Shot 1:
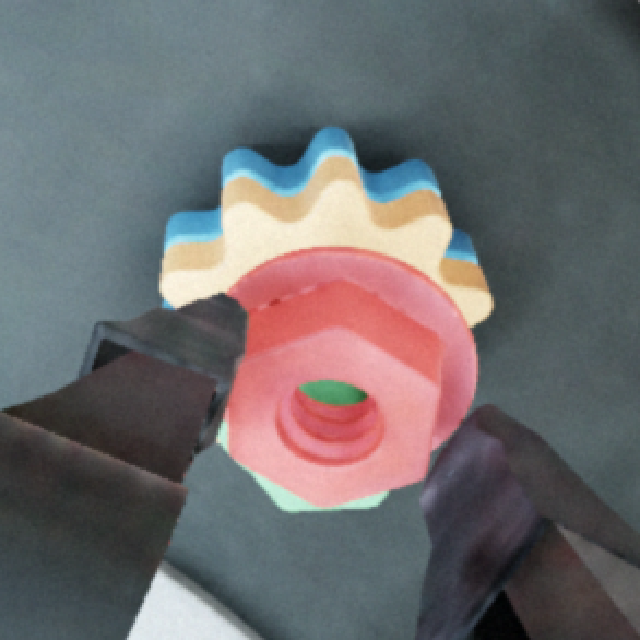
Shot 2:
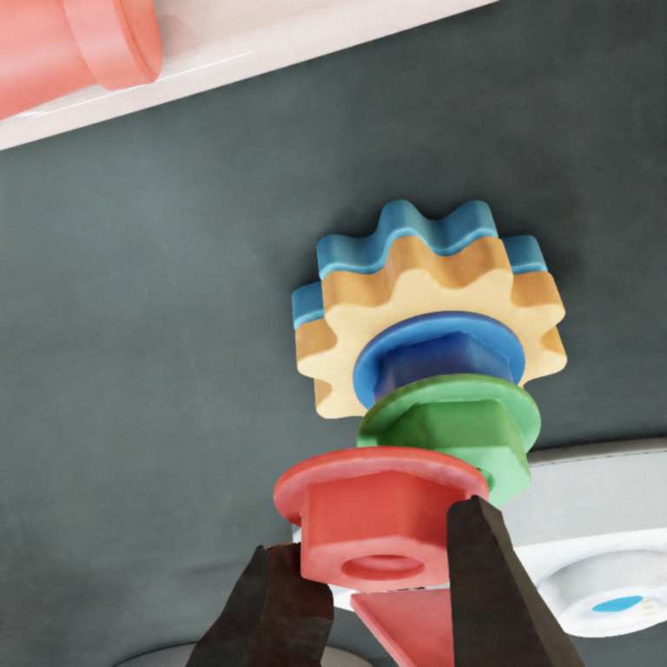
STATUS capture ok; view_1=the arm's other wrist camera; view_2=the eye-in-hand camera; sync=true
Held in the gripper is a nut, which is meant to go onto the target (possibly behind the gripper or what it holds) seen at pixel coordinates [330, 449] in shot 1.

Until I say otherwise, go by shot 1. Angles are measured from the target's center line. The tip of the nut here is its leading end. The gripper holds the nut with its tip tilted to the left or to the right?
The tip is tilted to the right.
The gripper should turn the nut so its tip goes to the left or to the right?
So the tip goes to the left.
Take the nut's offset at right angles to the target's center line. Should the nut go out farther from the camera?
Yes
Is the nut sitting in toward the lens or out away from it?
in
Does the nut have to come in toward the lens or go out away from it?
out
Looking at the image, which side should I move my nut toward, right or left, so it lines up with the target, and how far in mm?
Left, 2.5 mm
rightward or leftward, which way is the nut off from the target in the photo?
rightward
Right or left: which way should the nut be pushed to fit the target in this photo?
It should be pushed to the left.
